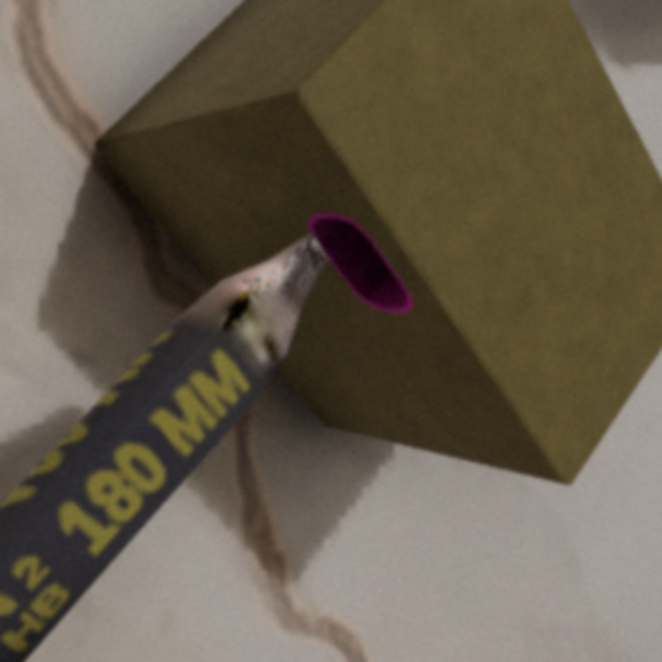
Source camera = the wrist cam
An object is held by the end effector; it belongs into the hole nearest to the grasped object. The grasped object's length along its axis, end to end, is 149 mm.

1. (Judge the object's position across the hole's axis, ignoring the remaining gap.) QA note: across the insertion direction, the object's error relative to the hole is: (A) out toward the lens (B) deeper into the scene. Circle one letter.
A
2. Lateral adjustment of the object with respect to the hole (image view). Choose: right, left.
Right
